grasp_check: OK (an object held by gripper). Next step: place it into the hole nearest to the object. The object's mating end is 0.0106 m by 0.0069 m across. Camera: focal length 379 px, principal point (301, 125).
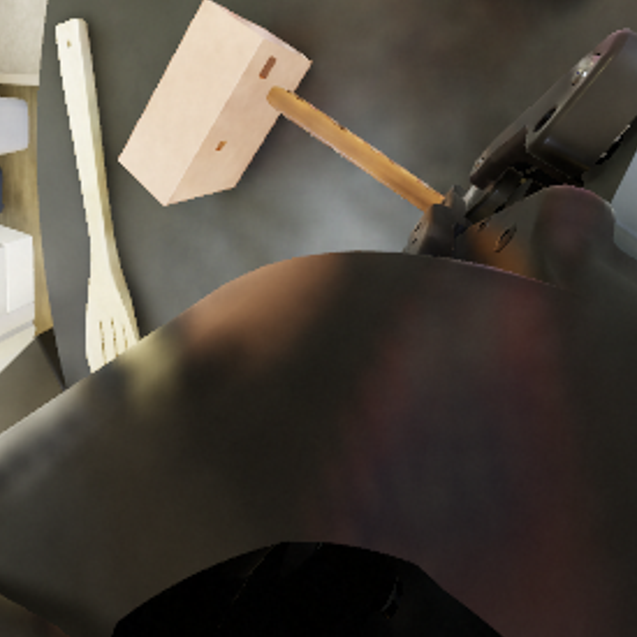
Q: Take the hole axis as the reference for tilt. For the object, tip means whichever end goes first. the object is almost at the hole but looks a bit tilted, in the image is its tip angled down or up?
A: its tip is angled down.
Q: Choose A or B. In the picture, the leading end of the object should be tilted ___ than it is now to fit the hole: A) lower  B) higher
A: B
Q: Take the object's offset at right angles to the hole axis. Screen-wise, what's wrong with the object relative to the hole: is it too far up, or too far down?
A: It's too far down on the screen.
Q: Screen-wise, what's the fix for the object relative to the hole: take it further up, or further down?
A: Take it further up on the screen.
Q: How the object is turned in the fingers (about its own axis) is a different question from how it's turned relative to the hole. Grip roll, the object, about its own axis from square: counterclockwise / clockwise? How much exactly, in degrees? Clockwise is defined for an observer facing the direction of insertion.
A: Unclear from this view: somewhere between 13° clockwise and 34° counterclockwise. I'd look again from closer, or from another side.
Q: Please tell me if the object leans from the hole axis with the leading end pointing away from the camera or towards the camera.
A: towards
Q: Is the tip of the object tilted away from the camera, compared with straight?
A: No
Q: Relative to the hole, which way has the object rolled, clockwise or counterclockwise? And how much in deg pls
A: Unclear from this view: probably between 15° clockwise and 32° counterclockwise. A closer look or another angle would help.
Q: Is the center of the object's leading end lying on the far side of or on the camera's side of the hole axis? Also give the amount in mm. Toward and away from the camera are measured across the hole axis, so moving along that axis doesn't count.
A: Hard to tell from this view: somewhere between 10.0 mm to the camera's side and 0.0 mm. A closer look or another angle would help.
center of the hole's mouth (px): (267, 67)
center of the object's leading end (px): (271, 91)
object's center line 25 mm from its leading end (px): (314, 122)
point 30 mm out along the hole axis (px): (316, 102)
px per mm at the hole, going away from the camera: 1.0
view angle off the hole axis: 63°
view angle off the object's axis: 69°
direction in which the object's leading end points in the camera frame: [-0.79, -0.56, 0.25]
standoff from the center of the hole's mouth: 9.8 mm
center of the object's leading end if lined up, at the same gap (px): (283, 78)
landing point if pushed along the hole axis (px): (255, 80)
